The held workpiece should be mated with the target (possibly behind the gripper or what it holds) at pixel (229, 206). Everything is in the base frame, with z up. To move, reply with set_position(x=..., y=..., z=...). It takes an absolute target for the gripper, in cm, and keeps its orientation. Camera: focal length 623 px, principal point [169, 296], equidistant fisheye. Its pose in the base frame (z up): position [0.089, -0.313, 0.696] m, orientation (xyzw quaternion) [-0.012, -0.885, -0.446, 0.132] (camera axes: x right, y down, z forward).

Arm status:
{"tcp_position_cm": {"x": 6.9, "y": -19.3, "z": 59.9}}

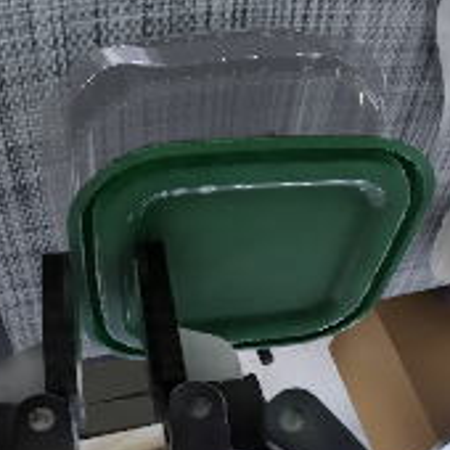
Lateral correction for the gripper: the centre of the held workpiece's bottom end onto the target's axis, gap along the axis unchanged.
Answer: set_position(x=7.1, y=-20.0, z=59.9)
